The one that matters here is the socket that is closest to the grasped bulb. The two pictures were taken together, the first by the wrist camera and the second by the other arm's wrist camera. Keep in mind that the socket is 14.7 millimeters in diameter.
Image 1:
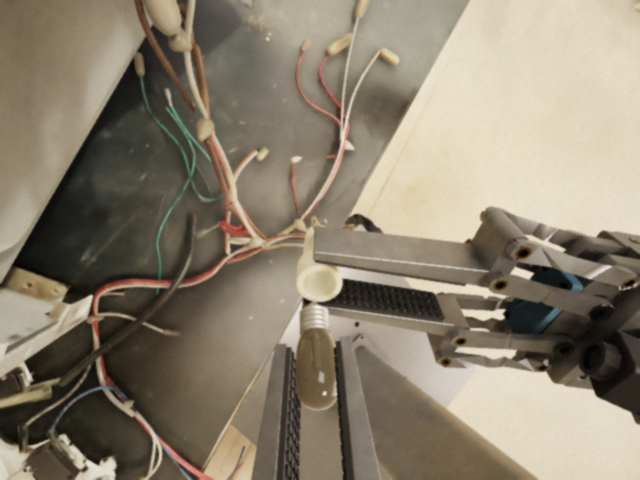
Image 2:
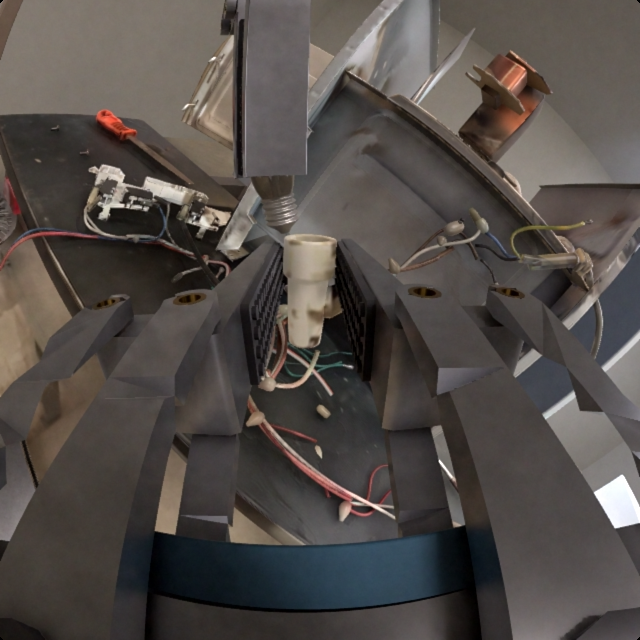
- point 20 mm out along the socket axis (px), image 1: (320, 315)
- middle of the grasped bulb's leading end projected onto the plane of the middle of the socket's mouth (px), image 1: (313, 301)
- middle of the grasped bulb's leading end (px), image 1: (313, 303)
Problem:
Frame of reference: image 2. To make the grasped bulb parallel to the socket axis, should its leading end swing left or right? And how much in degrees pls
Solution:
left, 15°
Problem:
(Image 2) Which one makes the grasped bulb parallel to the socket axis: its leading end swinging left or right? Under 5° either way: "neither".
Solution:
left
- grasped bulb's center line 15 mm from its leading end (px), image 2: (277, 197)
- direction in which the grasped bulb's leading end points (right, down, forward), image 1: [-0.07, -0.71, 0.70]
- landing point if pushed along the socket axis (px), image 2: (285, 236)
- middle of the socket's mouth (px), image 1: (319, 285)
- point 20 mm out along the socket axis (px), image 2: (313, 189)
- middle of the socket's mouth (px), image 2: (310, 238)
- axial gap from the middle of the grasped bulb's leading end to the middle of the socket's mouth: 2 mm
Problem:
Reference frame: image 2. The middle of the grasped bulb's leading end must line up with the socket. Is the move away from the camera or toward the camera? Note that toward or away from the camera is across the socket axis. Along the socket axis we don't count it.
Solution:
toward
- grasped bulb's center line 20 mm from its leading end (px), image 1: (315, 343)
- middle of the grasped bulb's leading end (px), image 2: (285, 232)
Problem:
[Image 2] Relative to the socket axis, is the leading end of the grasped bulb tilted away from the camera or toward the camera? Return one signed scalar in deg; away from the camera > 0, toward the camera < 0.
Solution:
+5
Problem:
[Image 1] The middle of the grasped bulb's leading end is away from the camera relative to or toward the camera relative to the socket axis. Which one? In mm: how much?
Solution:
away, 10 mm
